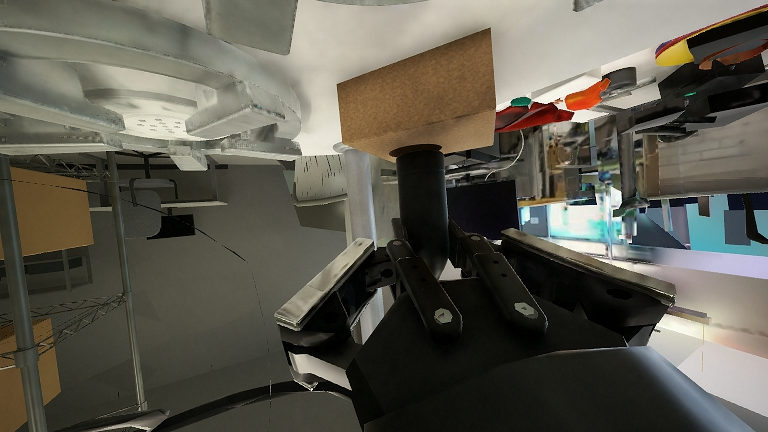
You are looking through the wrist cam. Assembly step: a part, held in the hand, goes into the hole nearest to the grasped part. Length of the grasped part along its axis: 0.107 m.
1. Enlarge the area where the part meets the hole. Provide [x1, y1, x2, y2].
[300, 120, 500, 320]
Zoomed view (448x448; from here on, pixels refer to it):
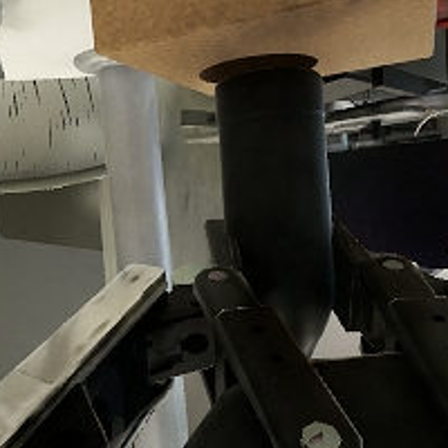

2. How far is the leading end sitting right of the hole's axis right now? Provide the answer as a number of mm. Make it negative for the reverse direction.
+2.6

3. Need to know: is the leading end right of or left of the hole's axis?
right

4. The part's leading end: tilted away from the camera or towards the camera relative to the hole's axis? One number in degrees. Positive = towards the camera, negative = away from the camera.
-1

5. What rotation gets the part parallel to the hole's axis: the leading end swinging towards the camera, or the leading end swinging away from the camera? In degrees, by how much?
towards, 1°

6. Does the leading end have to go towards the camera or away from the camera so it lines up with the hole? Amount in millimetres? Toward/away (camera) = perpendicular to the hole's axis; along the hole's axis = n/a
Hard to tell from this view: probably between 12.0 mm towards and 1.0 mm away. A closer look or another angle would help.

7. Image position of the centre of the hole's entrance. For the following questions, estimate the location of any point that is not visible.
(257, 70)

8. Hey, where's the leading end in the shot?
(267, 79)

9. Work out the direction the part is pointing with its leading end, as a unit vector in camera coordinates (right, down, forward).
[-0.07, -1.00, -0.02]

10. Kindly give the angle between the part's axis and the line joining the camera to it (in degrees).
77°

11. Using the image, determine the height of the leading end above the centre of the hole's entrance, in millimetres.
2.2 mm

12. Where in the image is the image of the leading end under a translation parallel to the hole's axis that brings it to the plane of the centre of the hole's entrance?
(266, 72)

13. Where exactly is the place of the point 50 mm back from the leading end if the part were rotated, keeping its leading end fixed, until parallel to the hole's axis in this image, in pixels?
(281, 246)
